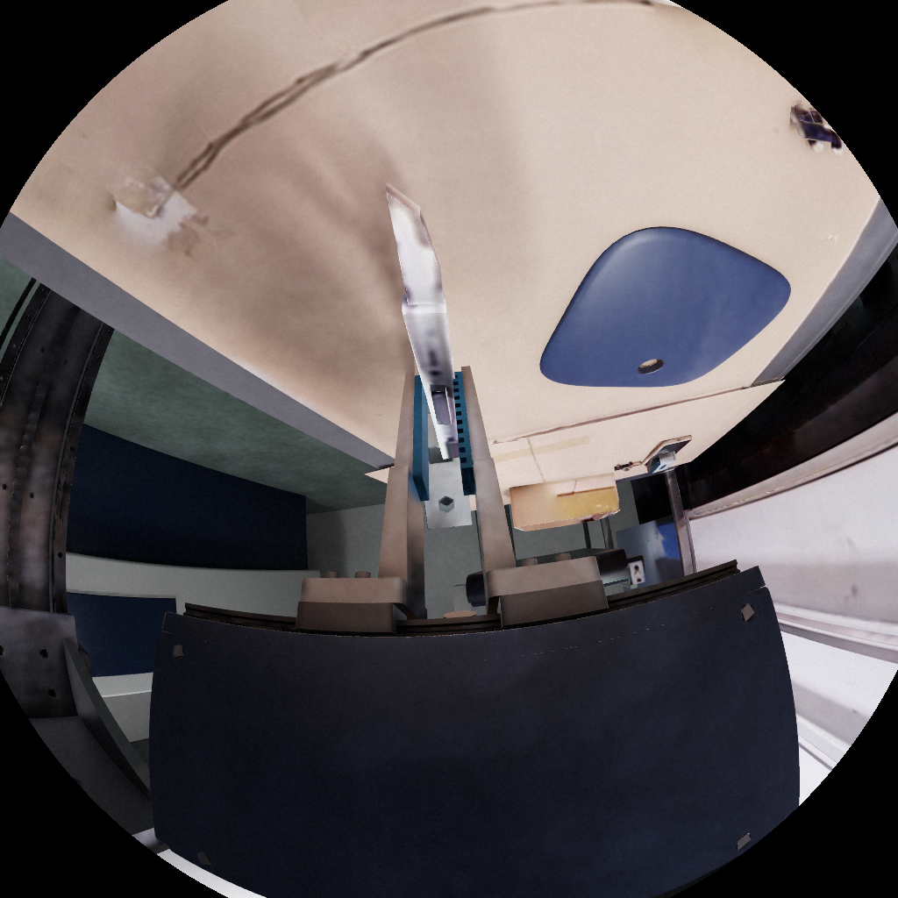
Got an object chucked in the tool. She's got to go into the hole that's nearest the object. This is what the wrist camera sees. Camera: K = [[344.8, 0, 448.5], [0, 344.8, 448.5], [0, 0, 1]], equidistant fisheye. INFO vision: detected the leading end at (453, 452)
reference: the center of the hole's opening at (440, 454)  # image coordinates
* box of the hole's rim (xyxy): [427, 444, 453, 464]
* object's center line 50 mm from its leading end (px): (446, 414)
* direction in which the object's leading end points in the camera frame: [0.07, 0.37, 0.93]
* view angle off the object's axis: 21.5°
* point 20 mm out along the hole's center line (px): (440, 453)
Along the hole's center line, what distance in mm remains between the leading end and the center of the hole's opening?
Unclear when looking along the axis: probably 0 to 16 mm. A side view would help.
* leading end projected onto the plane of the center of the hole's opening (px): (453, 452)
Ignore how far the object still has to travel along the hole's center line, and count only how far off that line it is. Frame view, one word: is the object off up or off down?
up
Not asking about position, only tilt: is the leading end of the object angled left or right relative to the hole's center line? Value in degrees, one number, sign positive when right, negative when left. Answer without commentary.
4.8
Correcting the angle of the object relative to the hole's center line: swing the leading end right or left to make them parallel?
left
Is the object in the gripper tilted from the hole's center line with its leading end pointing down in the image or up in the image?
down
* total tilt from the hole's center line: 20.7°
